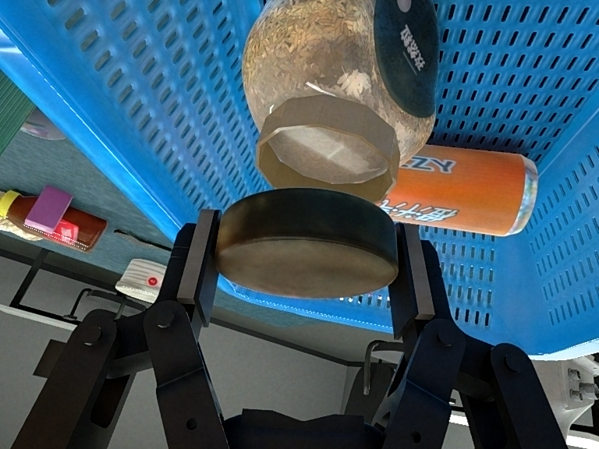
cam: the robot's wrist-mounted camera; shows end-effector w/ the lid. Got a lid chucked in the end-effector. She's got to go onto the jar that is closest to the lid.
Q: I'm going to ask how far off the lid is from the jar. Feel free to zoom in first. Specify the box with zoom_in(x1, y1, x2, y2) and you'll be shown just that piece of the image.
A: zoom_in(170, 30, 460, 320)
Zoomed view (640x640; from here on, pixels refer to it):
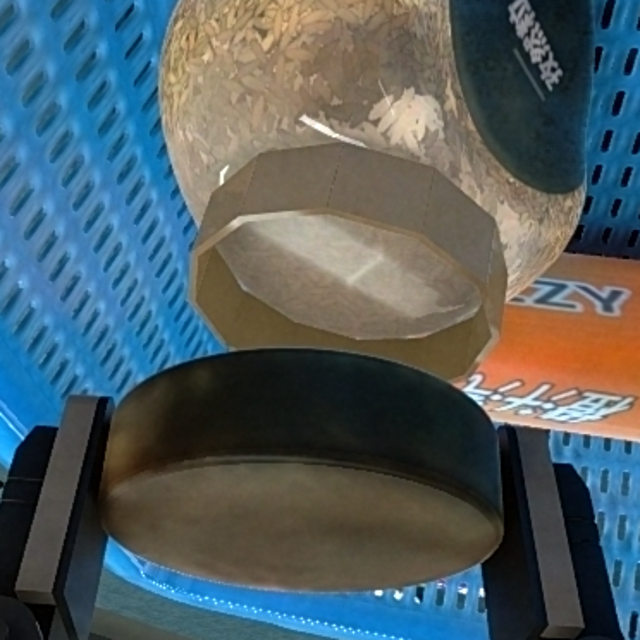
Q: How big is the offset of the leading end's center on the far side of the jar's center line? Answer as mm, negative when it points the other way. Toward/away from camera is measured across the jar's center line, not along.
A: 1
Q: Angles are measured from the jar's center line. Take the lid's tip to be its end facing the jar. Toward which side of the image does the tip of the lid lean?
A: Left
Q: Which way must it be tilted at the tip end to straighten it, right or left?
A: right
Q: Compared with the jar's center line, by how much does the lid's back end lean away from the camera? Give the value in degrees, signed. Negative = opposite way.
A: -1
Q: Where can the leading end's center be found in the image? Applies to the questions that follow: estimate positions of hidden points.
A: (303, 445)
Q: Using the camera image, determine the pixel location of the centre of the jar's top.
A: (337, 317)
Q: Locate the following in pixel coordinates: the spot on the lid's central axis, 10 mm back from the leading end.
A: (300, 498)
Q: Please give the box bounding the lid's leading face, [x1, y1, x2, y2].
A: [113, 343, 498, 512]
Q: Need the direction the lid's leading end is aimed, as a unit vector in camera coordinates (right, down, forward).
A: [0.06, -0.89, 0.44]
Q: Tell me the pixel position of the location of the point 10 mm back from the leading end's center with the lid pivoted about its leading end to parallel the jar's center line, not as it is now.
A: (290, 497)
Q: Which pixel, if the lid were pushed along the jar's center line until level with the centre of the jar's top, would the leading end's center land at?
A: (333, 319)
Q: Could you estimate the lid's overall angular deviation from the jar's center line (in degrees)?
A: 10
